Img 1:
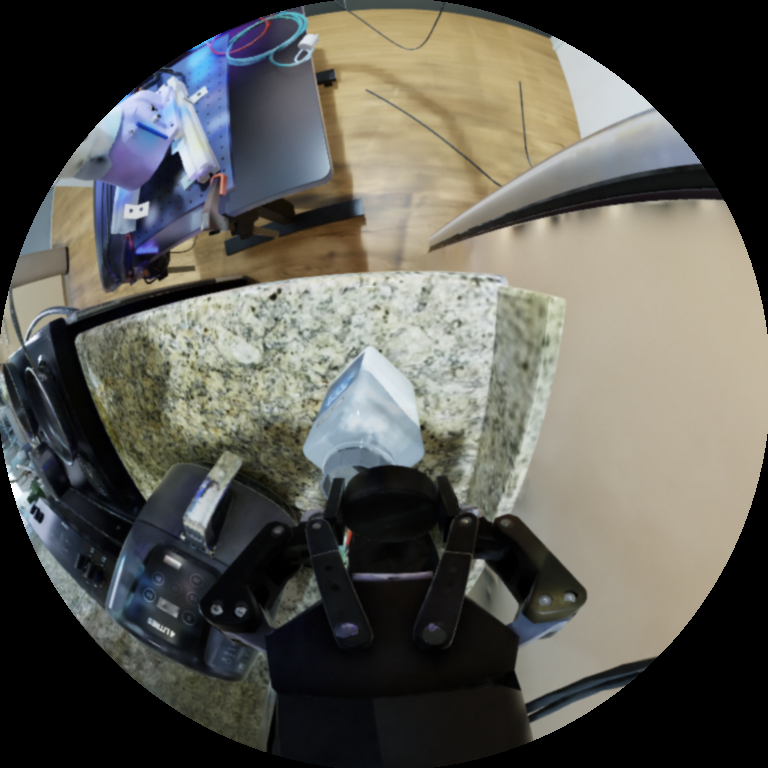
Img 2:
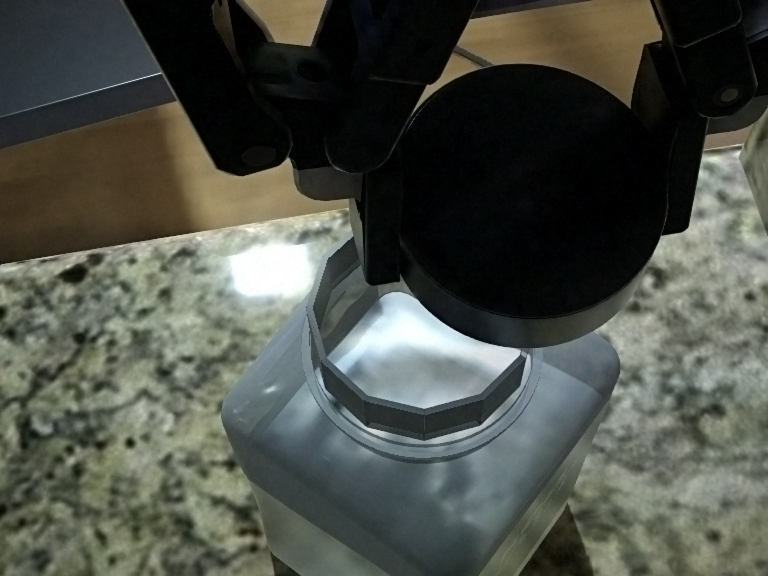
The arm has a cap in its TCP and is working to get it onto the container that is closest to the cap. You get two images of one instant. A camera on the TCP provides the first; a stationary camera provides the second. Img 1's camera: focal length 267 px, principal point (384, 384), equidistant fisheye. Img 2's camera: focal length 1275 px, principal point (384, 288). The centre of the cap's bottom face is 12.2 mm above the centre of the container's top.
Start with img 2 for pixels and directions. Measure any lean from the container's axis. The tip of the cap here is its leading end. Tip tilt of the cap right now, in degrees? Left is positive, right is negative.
+2°
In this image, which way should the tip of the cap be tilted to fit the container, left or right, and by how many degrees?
Right, 2 degrees
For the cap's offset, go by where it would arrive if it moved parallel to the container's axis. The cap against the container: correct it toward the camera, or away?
toward the camera
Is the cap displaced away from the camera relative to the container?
Yes
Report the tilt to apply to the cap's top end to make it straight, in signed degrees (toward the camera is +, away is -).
-4°
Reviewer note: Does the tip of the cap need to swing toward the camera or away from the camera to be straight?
The tip needs to swing 4° toward the camera.
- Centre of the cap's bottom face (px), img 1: (391, 495)
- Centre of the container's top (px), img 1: (357, 490)
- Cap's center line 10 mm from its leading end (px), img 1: (391, 508)
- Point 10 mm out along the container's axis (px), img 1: (356, 502)
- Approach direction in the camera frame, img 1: [0.02, -0.42, 0.91]
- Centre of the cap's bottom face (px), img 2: (519, 224)
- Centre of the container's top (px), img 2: (422, 306)
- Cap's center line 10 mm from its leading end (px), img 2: (524, 203)
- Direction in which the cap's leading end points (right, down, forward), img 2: [0.00, 0.37, 0.93]
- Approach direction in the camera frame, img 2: [0.02, 0.44, 0.90]
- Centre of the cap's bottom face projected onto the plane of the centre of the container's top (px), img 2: (515, 251)
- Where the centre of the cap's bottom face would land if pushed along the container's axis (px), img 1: (390, 481)
